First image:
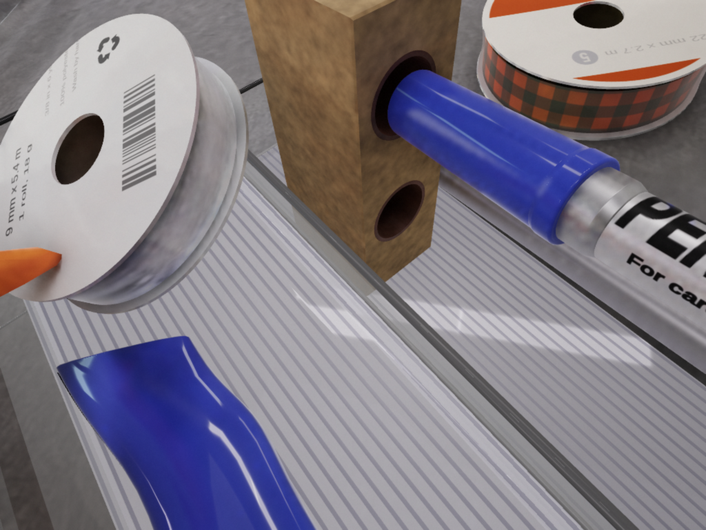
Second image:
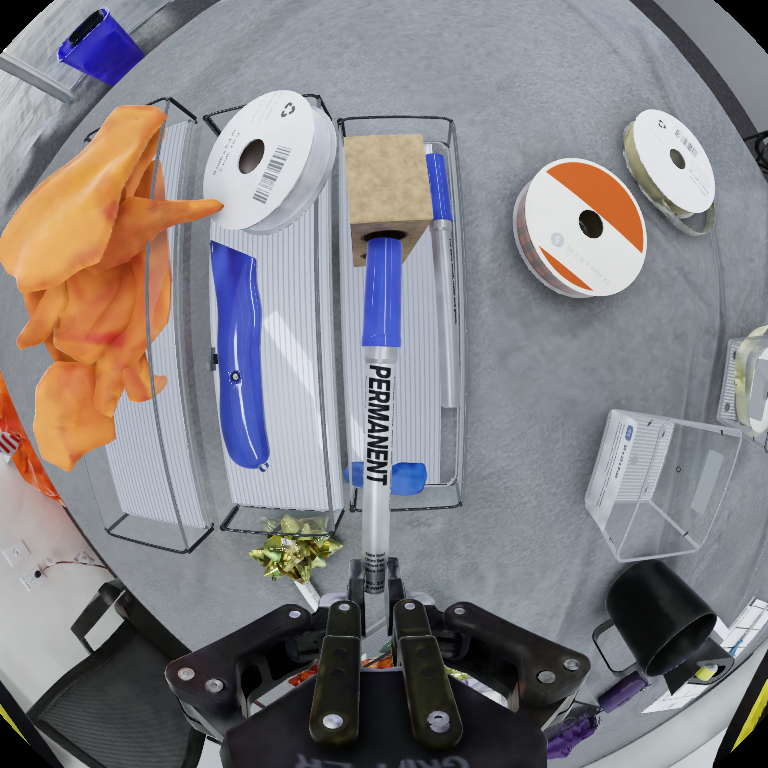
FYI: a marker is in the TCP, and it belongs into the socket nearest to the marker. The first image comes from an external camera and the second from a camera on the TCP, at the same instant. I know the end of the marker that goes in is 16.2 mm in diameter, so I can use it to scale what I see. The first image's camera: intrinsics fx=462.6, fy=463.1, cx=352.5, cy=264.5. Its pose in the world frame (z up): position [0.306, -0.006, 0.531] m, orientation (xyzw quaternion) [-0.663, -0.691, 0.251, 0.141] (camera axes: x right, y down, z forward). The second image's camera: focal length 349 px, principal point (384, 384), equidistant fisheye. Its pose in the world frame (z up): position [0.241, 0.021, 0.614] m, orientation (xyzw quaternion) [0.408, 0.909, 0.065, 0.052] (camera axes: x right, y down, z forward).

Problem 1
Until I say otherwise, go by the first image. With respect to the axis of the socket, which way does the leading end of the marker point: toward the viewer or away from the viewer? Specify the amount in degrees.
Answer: 9 deg away
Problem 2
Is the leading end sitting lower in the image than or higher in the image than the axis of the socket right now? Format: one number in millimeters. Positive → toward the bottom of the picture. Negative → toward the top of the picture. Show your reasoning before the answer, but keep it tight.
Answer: Leading end at (413, 103), socket at (404, 97)
Gap along the axis ≈ 3.0 mm
Pushed straight in, it lands at (403, 97)
Its miss has a component of 0.4 px toward the bottom of the picture
Scale that way ≈ 4.5 px/mm
Offset = 0.4 / 4.5 = 0.1 mm
So: +0.1
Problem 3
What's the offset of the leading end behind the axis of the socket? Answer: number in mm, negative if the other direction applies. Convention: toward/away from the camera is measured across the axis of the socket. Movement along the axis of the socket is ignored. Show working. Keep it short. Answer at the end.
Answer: The first image: leading end at (413, 103), socket at (404, 97)
The second image: leading end at (384, 242), socket at (384, 236)
Let g be the gap along the axis, d the offset away from the first image's camera, and s the offset downward in the first image
s ≈ 0.1 mm
In the first image it looks 2.3 mm out along the axis: 0.82 g + 0.57 d = 2.3
In the second image it looks -0.2 mm across the axis (right is positive): 0.67 d - 0.74 s = -0.2
Solving: g = 2.9 mm, d = -0.2 mm
So: -0.2
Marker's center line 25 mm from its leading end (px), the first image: (491, 149)
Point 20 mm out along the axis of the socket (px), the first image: (470, 135)
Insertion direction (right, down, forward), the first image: [-0.66, -0.58, 0.48]
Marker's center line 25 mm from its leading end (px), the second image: (382, 296)
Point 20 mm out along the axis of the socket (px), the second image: (388, 279)
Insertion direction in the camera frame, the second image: [-0.09, -0.98, -0.16]
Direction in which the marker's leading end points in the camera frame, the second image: [0.03, -1.00, -0.05]
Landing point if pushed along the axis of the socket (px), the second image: (384, 236)
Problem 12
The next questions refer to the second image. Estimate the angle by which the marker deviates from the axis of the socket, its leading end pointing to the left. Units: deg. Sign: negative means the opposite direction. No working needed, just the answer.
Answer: -7
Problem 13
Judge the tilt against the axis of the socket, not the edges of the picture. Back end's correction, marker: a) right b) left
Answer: a
